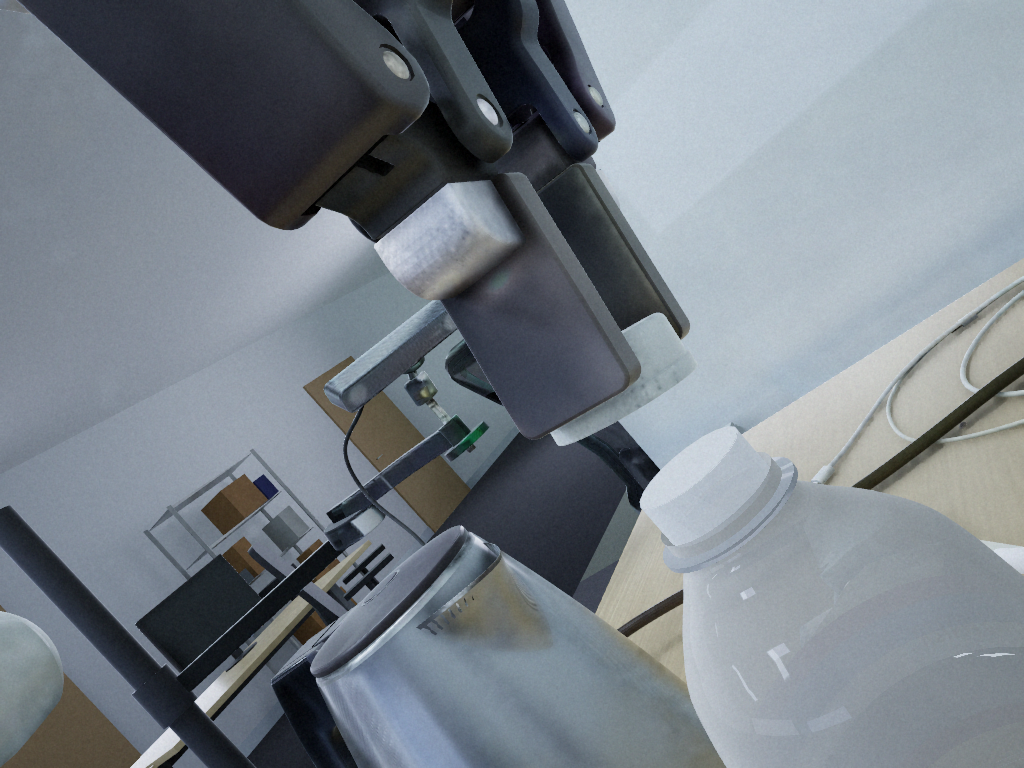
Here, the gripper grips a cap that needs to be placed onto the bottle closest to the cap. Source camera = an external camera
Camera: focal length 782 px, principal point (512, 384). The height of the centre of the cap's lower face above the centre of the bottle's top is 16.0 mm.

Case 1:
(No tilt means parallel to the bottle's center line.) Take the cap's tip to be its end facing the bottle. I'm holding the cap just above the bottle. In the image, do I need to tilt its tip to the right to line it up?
Yes

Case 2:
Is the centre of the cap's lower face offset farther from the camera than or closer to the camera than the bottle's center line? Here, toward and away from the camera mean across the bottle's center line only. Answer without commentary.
Closer

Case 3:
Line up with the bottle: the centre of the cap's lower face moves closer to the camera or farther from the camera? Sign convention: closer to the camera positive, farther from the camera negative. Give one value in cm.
-0.28

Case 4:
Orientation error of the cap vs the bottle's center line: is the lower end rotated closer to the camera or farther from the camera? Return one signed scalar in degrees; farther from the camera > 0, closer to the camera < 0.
-3.5

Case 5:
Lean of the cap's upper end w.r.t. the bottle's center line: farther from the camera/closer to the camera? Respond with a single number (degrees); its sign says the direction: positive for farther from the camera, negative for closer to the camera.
3.5

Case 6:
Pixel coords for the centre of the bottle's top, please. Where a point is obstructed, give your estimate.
(686, 466)

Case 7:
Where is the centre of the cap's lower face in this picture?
(627, 405)

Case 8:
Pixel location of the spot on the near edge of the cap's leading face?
(633, 412)

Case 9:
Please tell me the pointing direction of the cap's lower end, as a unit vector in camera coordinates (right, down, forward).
[0.51, 0.86, 0.01]

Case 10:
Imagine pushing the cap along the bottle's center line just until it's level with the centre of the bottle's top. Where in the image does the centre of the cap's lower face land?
(686, 472)

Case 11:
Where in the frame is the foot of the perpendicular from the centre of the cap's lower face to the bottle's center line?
(629, 400)
